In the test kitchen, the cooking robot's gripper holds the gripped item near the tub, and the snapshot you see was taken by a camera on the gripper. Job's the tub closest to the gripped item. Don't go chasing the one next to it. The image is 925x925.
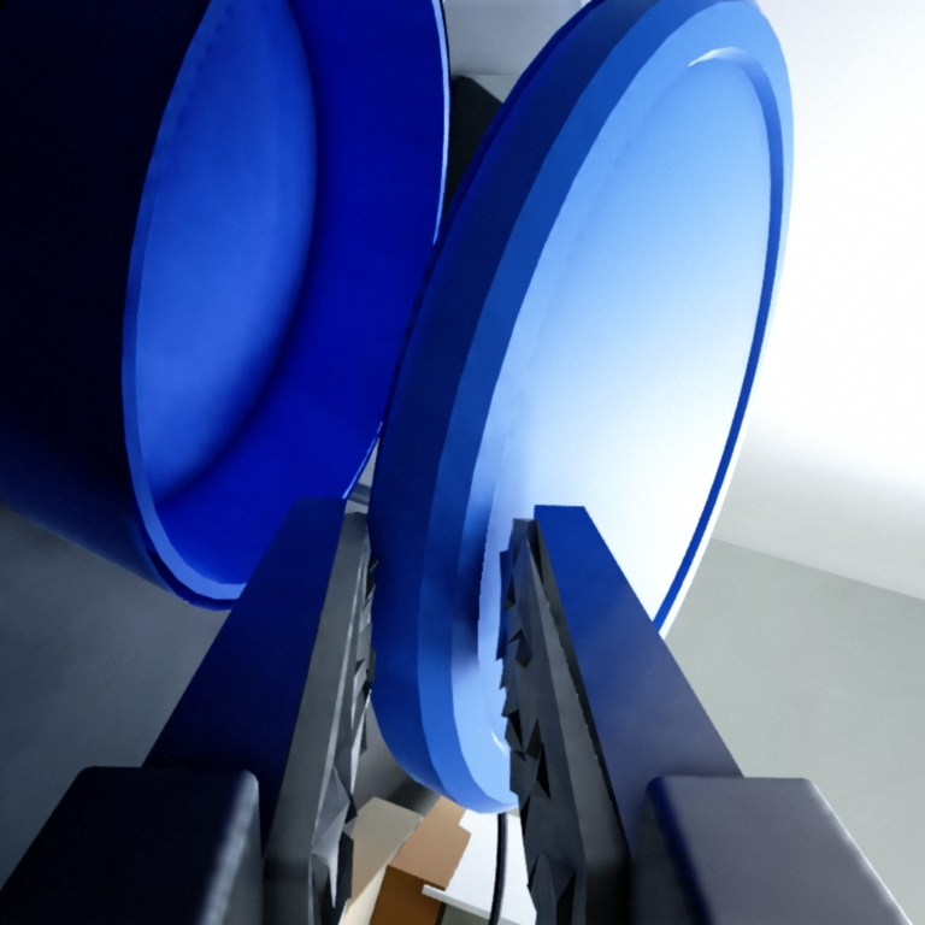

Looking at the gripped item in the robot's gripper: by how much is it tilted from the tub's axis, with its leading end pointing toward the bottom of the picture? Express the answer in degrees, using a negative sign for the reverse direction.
0

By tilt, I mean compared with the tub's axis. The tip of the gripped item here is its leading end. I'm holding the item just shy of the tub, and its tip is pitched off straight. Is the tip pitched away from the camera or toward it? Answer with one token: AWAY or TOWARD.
AWAY

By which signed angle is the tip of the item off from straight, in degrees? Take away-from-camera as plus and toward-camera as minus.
+17°
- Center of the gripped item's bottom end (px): (600, 409)
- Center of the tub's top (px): (334, 278)
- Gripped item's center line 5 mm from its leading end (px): (636, 420)
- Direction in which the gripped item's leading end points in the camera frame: [-0.83, -0.28, 0.47]
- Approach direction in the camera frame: [-0.94, -0.28, 0.19]
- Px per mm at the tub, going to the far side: 2.9
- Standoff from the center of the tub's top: 39 mm
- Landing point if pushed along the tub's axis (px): (320, 333)
